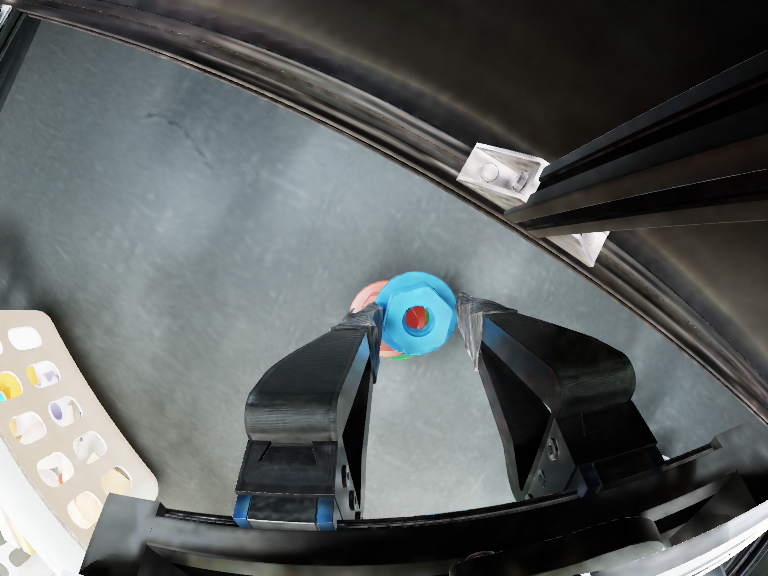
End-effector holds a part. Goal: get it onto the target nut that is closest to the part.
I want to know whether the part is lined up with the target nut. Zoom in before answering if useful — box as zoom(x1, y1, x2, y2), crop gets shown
zoom(310, 230, 490, 410)
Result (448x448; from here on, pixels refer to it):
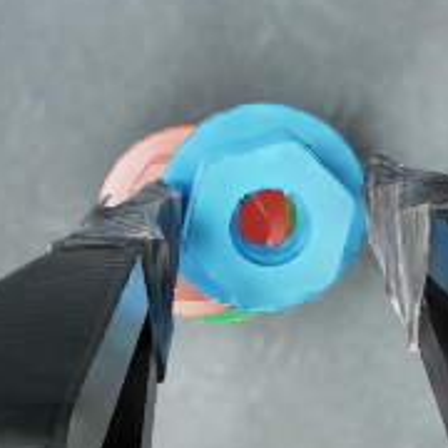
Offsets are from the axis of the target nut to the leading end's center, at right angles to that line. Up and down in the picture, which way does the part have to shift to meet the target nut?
Down
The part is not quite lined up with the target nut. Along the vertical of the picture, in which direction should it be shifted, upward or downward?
Downward
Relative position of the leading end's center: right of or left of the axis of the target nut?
right
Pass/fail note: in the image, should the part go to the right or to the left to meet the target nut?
To the left
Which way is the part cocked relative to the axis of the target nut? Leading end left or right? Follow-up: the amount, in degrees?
2° left
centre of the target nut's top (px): [191, 232]
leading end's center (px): [262, 207]
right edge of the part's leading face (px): [366, 206]
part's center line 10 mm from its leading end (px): [268, 222]
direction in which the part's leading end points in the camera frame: [-0.01, -0.16, 0.99]
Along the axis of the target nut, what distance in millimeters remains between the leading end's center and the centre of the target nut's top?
Hard to tell when looking along the axis: about 0 to 11 mm. A look from the side would settle it.
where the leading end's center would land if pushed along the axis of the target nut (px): [261, 203]
